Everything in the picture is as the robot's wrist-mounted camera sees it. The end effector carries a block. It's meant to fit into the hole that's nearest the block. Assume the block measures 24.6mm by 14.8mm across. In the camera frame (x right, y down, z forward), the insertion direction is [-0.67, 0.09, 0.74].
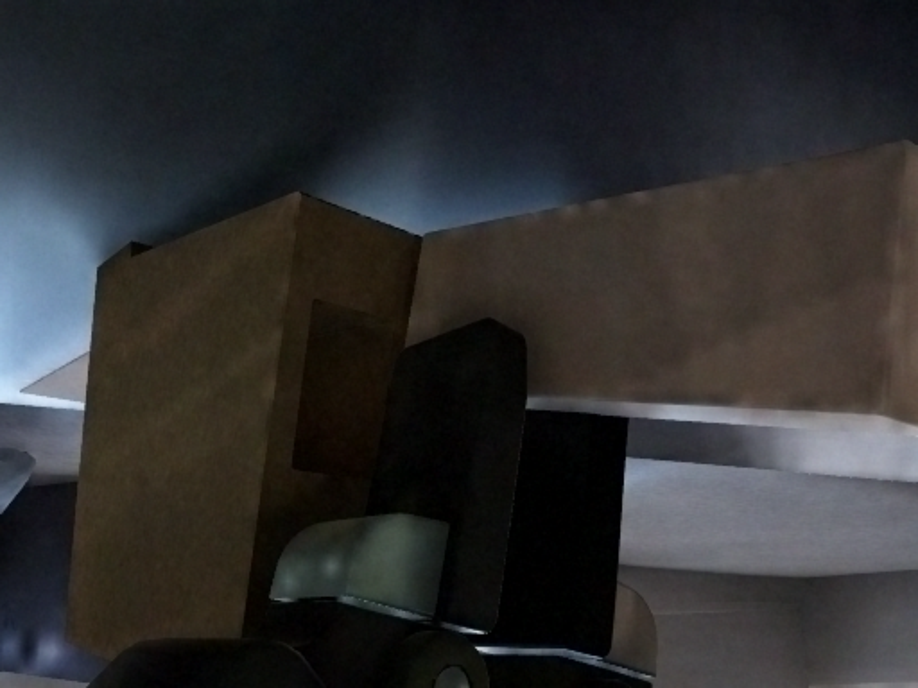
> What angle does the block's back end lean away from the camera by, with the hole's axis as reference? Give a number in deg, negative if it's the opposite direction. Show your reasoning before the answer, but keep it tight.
If it were straight, the block would be seen about 42° from end-on
It's seen about 36° from end-on
Its back end leans 42 - 36 = 6° nearer to the camera, so its leading end points further from the camera
Answer: -6

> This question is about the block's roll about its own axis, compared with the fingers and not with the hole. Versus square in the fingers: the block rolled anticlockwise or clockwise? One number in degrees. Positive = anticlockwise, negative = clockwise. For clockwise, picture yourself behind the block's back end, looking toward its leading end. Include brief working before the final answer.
Across its leading end, its midline runs from (435, 399) to (460, 245)
Square in the fingers, that would run from (424, 395) to (470, 249)
So it's rolled about 10° anticlockwise
Answer: 10

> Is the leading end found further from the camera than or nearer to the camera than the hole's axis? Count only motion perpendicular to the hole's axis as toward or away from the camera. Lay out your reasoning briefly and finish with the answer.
Leading end at (447, 321), hole at (345, 390)
Gap along the axis ≈ 7.2 mm
Pushed straight in, it lands at (418, 326)
Its miss has a component of 80.6 px further from the camera
Scale that way ≈ 5.09 px/mm
Offset = 80.6 / 5.09 = 15.8 mm
Answer: further

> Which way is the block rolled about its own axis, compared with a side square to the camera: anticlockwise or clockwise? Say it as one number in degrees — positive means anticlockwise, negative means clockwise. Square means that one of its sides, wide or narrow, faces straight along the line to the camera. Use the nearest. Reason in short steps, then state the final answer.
Across its leading end, its midline runs from (435, 399) to (460, 245)
Square to the camera, that would run from (452, 399) to (443, 242)
So it's rolled about 15° clockwise
Answer: -15
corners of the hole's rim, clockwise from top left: (312, 297), (394, 320), (377, 481), (290, 469)
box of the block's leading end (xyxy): [395, 232, 495, 407]
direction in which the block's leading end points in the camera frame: [-0.60, 0.01, 0.80]
